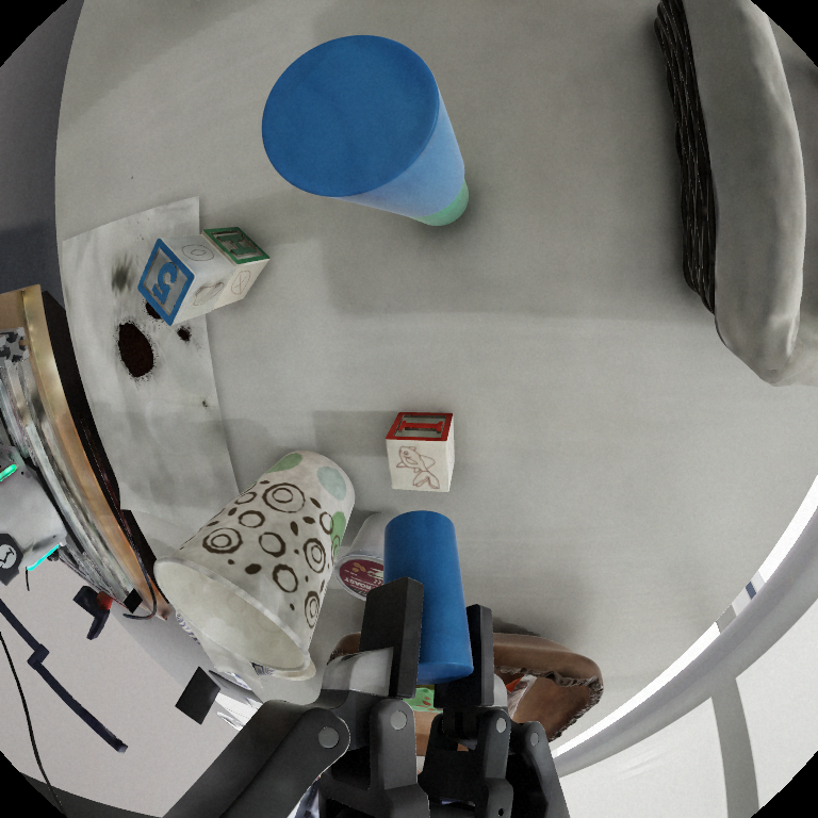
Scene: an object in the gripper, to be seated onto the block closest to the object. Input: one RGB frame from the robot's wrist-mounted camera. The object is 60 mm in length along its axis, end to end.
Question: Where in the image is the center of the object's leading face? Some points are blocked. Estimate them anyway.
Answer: [419, 532]

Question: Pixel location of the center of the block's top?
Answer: [417, 466]

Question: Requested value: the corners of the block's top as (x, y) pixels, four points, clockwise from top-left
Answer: [384, 439], [447, 441], [448, 492], [391, 489]

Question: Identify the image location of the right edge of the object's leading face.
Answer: [454, 534]

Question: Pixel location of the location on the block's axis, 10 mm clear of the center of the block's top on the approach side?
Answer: [413, 478]

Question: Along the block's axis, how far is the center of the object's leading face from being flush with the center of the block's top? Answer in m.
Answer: 0.0388 m

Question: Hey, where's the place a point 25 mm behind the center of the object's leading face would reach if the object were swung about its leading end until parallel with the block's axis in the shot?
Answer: [407, 579]

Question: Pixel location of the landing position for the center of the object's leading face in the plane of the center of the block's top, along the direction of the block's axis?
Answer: [433, 477]

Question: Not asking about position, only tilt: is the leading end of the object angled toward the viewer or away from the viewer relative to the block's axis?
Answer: Toward

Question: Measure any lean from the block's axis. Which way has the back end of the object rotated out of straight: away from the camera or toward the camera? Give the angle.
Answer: Away from the camera, 5°

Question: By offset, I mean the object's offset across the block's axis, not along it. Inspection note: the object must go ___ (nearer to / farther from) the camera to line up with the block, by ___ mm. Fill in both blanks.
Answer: Nearer to, 3.4 mm

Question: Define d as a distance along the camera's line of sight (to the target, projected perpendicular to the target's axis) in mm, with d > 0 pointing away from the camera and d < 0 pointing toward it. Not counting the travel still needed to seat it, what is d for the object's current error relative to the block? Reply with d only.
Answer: 3.4

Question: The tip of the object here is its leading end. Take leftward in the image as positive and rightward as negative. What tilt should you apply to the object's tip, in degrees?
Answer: -14°

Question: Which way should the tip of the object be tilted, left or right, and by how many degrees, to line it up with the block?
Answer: Right, 14 degrees

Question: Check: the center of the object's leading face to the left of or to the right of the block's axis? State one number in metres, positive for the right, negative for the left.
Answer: 0.0090

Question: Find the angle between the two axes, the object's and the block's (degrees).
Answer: 15°
